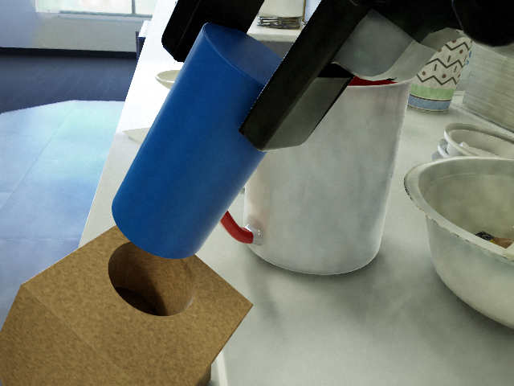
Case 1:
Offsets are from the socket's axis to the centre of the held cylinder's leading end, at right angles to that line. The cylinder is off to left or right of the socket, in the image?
Left
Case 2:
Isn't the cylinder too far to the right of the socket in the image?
No
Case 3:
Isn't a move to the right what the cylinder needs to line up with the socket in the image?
Yes
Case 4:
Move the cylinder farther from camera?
Yes
